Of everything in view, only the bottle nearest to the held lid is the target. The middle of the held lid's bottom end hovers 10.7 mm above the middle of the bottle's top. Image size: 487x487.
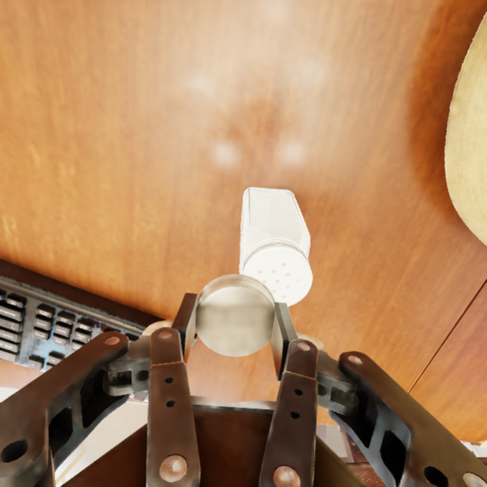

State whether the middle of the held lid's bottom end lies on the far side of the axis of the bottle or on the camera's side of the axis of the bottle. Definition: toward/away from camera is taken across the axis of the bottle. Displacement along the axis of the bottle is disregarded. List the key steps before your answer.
Leading end at (236, 310), bottle at (277, 281)
Gap along the axis ≈ 10.7 mm
Pushed straight on, it lands at (236, 298)
Its miss has a component of 15.1 px away from the camera
Scale that way ≈ 1.39 px/mm
Offset = 15.1 / 1.39 = 10.9 mm
Final answer: far side

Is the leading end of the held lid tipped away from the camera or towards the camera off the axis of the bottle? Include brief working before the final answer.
If it were straight, the held lid would be seen about 41° from end-on
It's seen about 29° from end-on
Its back end leans 41 - 29 = 12° towards the camera, so its leading end points away from the camera
Final answer: away

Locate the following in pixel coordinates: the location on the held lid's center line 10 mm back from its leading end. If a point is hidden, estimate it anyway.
(235, 320)

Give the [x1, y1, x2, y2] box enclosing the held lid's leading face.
[195, 273, 276, 345]

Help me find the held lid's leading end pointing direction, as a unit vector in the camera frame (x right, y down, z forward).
[0.00, -0.28, 0.96]

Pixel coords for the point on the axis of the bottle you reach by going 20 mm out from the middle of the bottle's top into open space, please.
(281, 304)

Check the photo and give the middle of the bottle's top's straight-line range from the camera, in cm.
17.5 cm

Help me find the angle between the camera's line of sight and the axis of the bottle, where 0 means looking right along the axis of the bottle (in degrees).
36
